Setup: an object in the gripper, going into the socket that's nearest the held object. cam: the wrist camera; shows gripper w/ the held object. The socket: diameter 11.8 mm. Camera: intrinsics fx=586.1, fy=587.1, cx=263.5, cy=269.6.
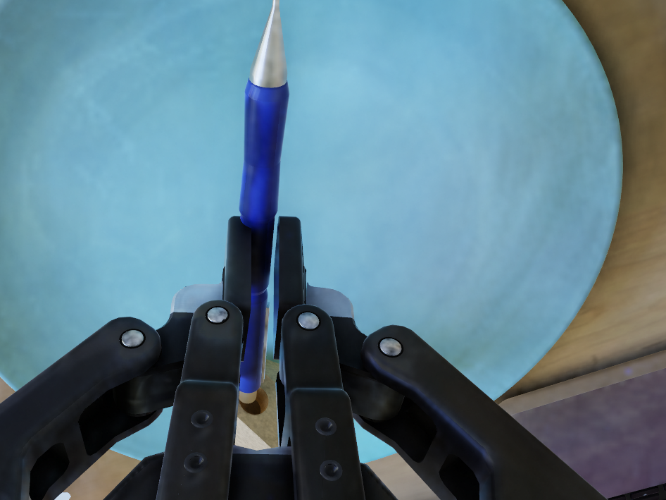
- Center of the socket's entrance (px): [253, 399]
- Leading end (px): [247, 397]
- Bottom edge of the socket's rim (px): [253, 414]
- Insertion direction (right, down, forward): [-0.27, 0.52, 0.81]
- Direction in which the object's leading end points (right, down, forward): [-0.06, 0.75, 0.66]
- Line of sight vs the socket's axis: 25°
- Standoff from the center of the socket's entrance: 2 mm
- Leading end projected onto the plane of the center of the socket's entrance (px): [246, 398]
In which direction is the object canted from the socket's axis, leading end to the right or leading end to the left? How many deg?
12° right
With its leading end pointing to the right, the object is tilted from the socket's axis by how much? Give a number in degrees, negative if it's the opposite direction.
12
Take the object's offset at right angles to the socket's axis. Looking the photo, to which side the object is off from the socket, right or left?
Left
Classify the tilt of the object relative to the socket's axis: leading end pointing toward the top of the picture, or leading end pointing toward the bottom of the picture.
Down
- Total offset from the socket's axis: 3 mm
